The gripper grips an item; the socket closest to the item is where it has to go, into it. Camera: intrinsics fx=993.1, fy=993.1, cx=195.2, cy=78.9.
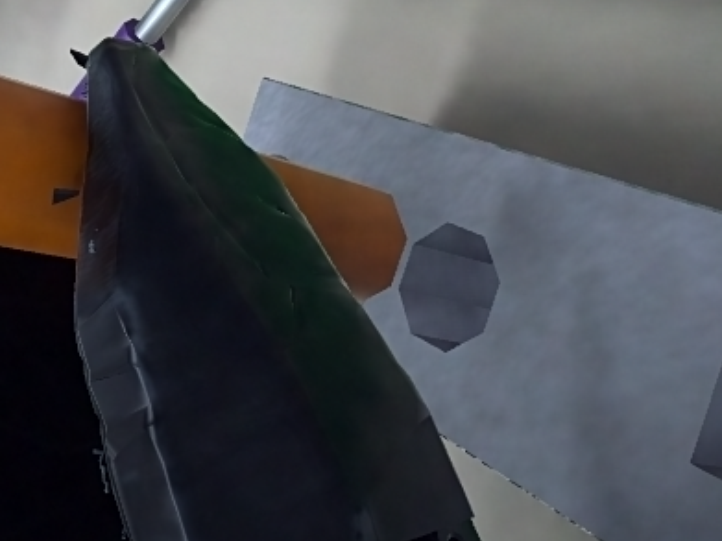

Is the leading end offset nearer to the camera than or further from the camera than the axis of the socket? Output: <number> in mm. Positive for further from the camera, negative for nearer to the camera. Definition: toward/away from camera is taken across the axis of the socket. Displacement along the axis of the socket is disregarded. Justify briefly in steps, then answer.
Leading end at [356, 243], socket at [446, 285]
Gap along the axis ≈ 25.1 mm
Pushed straight in, it lands at [482, 274]
Its miss has a component of 33.1 px nearer to the camera
Scale that way ≈ 5.43 px/mm
Offset = 33.1 / 5.43 = 6.1 mm
Final answer: -6.1
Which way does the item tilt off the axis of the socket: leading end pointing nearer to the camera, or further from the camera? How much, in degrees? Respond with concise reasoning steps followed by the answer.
If it were straight, the item would be seen about 47° from end-on
It's seen about 39° from end-on
Its tail end leans 47 - 39 = 8° nearer to the camera, so its leading end points further from the camera
Final answer: further, 8°
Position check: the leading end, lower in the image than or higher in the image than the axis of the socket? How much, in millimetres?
higher, 2.8 mm
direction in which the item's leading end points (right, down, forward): [0.73, 0.25, 0.64]
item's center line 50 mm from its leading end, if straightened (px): [9, 155]
